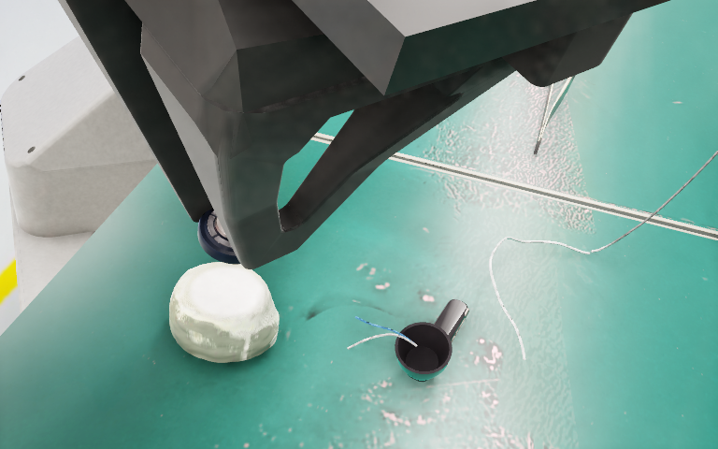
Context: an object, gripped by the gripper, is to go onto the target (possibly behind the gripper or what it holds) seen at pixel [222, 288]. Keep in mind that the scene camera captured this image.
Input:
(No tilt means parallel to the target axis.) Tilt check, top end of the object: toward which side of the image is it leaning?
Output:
Right
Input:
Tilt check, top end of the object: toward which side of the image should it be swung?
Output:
Left
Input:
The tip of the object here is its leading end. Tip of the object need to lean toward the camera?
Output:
Yes
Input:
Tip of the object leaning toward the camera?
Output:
No
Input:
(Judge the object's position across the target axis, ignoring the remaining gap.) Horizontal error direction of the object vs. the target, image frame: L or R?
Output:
R
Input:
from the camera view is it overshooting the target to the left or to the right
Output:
to the right
